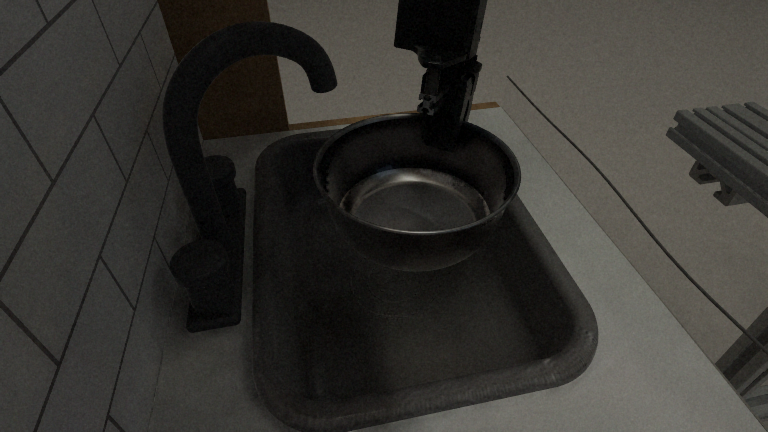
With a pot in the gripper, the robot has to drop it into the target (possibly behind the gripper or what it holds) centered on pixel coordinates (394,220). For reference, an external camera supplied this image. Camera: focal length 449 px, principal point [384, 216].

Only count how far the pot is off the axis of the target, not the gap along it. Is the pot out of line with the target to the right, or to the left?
right

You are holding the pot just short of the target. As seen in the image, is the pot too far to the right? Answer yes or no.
Yes

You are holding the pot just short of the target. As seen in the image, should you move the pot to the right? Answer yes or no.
No

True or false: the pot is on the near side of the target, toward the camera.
True

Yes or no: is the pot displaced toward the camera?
Yes
